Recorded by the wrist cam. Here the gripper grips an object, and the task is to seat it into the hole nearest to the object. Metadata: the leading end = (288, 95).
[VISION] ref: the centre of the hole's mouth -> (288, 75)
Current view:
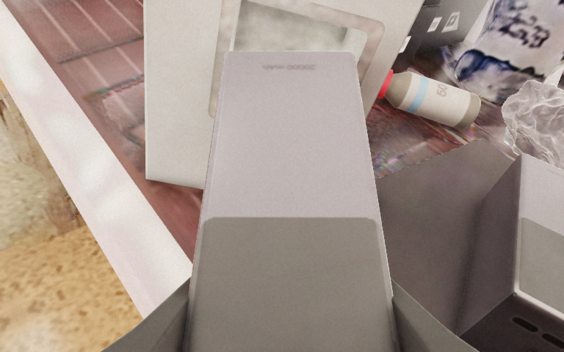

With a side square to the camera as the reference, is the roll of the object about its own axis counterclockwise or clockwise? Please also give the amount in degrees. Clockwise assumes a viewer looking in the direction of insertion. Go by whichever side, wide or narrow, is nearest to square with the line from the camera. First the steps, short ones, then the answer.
Across its leading end, its midline runs from (231, 95) to (345, 95)
Square to the camera, that would run from (232, 95) to (345, 94)
So it's rolled about 1° clockwise
So: Clockwise, 1°
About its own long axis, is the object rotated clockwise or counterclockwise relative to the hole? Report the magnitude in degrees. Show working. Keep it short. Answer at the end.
Across its leading end, its midline runs from (231, 95) to (345, 95)
Matched to the hole, that would run from (231, 84) to (341, 105)
So it's rolled about 14° counterclockwise
So: Counterclockwise, 14°
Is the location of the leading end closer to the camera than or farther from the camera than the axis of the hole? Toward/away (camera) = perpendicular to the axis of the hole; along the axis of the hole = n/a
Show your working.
Leading end at (288, 95), hole at (288, 75)
Gap along the axis ≈ 10.2 mm
Pushed straight in, it lands at (288, 83)
Its miss has a component of 8.1 px farther from the camera
Scale that way ≈ 1.97 px/mm
Offset = 8.1 / 1.97 = 4.1 mm
So: Farther
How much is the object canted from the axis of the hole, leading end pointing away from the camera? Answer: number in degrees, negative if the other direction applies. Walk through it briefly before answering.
If it were straight, the object would be seen about 31° from end-on
It's seen about 44° from end-on
Its back end leans 44 - 31 = 13° farther from the camera, so its leading end points closer to the camera
So: -13
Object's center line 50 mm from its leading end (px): (288, 191)
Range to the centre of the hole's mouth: 17.2 cm
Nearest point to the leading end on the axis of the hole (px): (288, 86)
